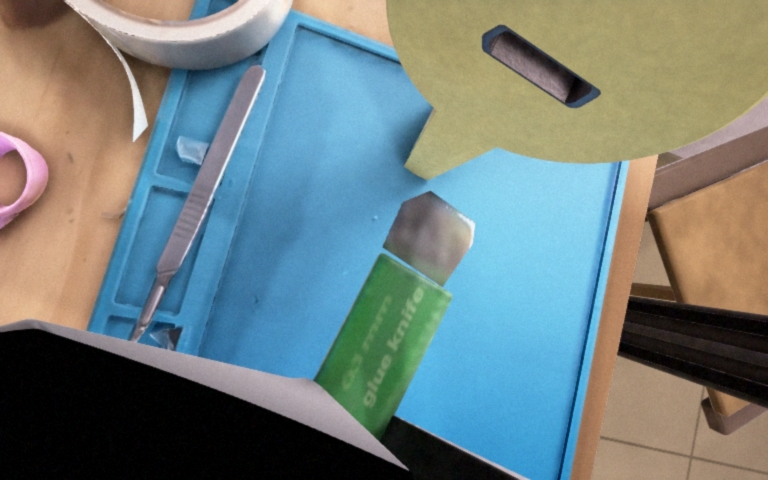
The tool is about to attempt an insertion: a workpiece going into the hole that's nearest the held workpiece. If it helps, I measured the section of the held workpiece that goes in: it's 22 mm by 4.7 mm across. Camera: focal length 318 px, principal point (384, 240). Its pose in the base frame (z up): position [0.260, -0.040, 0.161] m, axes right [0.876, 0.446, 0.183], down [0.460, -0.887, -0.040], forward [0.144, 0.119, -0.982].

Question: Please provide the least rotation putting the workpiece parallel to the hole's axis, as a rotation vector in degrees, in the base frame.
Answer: [-8, 0, 0]
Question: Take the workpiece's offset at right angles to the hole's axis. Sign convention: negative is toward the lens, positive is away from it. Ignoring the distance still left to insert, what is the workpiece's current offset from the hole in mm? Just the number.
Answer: 9.5
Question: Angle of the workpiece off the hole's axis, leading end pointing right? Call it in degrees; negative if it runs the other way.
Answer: 2.4
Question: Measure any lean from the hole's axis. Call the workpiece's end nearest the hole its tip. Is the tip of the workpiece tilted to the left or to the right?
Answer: The tip is tilted to the right.
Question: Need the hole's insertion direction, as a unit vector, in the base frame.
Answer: [0.00, 1.00, 0.00]
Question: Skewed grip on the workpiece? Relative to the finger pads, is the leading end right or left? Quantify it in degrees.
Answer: 1.0° right
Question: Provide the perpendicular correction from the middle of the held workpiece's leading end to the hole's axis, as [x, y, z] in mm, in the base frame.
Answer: [1.3, 0.0, 10.5]
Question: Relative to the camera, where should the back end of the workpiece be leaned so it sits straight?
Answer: Toward the camera
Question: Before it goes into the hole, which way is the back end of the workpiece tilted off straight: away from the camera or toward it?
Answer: The back end is tilted 7.9° away from the camera.
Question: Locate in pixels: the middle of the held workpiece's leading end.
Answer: (451, 202)
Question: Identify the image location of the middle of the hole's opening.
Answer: (537, 68)
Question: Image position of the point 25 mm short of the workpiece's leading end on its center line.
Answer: (403, 293)
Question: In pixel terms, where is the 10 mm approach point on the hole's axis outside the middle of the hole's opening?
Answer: (520, 106)
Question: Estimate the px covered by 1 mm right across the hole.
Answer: 4.6
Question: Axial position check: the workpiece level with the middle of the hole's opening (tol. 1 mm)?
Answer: no
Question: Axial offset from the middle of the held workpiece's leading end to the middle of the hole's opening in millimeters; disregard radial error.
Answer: 33.1 mm
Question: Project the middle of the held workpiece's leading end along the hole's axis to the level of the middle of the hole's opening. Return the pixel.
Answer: (506, 89)
